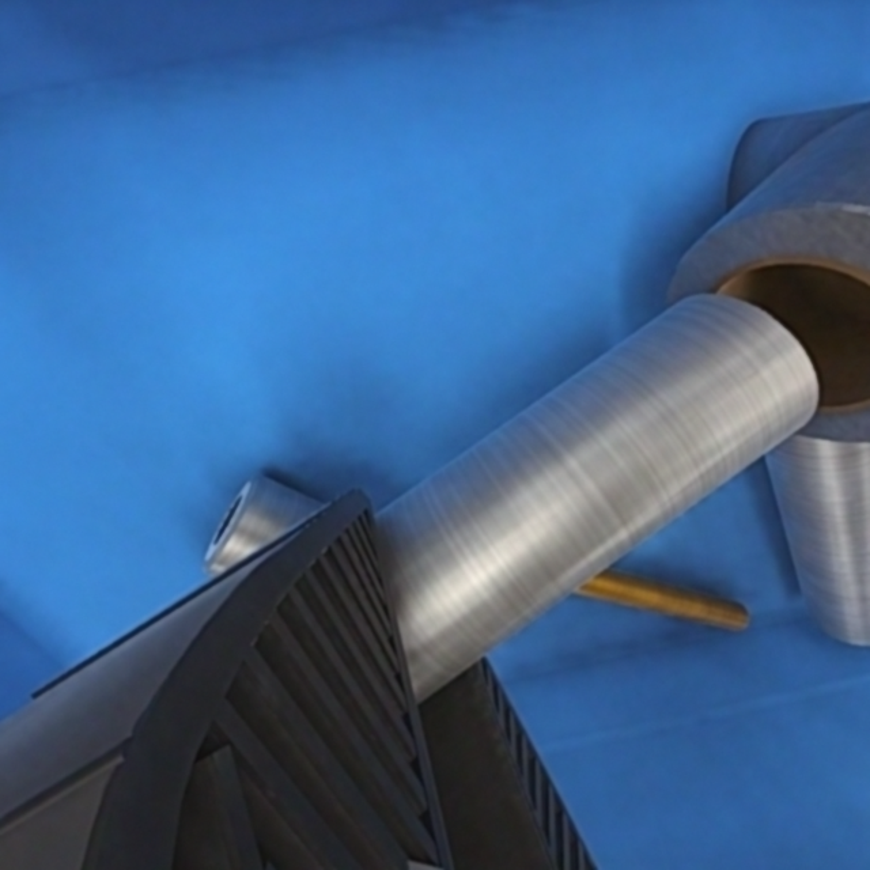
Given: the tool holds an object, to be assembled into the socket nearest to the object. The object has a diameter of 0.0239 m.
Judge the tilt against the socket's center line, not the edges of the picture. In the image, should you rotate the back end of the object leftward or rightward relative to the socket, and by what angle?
Rightward, 9.1°
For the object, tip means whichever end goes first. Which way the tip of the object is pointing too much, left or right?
It points too much to the right.
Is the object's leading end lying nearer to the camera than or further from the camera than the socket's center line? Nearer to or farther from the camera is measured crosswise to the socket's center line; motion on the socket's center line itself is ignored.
nearer
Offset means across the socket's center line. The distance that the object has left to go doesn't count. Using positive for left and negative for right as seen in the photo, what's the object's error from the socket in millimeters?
+3.5 mm
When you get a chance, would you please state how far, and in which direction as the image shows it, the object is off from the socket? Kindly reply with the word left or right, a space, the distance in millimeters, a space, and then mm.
left 3.5 mm
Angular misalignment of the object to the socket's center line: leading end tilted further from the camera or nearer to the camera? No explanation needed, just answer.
nearer
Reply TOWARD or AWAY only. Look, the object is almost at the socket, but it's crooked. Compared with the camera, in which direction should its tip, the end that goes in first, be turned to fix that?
AWAY
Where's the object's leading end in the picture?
(734, 362)
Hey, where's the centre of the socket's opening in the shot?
(792, 341)
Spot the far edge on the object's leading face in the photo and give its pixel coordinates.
(704, 398)
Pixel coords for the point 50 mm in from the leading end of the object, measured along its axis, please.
(456, 560)
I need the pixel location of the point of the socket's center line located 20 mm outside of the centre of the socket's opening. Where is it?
(708, 427)
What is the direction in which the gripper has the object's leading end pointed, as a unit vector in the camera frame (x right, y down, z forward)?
[0.82, -0.57, 0.04]
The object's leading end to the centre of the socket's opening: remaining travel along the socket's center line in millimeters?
9.2 mm
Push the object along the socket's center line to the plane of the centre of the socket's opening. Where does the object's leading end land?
(772, 325)
